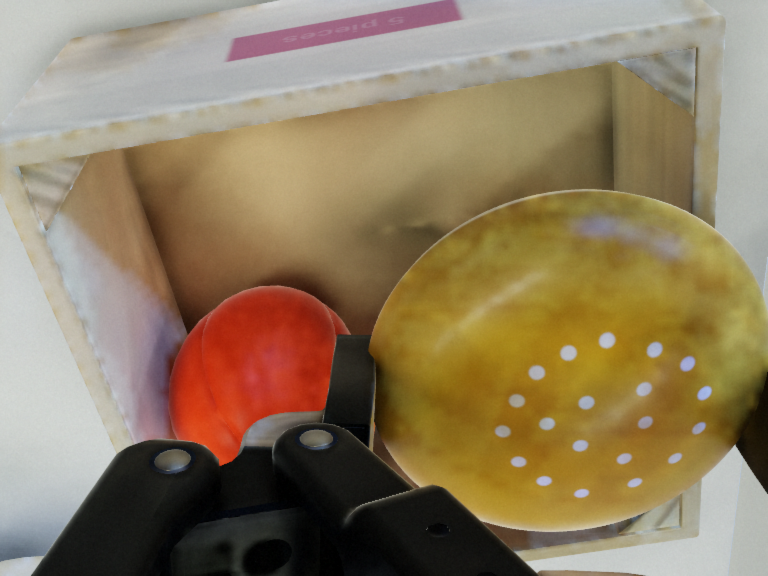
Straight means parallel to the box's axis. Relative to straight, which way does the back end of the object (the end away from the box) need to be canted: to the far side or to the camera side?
Far side

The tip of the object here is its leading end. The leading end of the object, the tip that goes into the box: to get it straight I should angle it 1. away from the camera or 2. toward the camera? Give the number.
2

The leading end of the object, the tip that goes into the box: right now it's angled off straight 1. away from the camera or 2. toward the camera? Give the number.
1

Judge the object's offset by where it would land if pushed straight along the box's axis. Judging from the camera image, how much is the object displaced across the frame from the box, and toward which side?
31 mm toward the right

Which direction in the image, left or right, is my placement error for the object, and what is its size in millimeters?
Right, 31 mm

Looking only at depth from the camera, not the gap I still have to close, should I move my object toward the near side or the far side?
Toward the far side.

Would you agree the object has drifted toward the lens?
Yes
